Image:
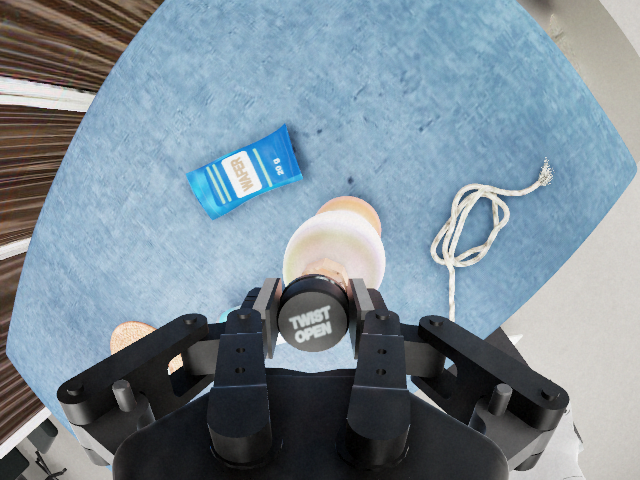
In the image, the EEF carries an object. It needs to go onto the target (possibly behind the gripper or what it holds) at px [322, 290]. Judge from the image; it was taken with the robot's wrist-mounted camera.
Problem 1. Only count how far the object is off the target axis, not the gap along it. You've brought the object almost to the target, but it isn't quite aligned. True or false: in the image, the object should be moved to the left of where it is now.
False

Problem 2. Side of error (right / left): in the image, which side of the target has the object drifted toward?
Left

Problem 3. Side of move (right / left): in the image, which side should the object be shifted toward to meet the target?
Right

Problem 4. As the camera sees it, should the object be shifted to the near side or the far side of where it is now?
the near side

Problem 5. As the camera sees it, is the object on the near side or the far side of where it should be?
the far side

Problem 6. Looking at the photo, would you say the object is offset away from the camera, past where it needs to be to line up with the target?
Yes

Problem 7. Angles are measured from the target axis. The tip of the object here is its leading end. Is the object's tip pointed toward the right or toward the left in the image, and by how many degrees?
Toward the left, 7.2°
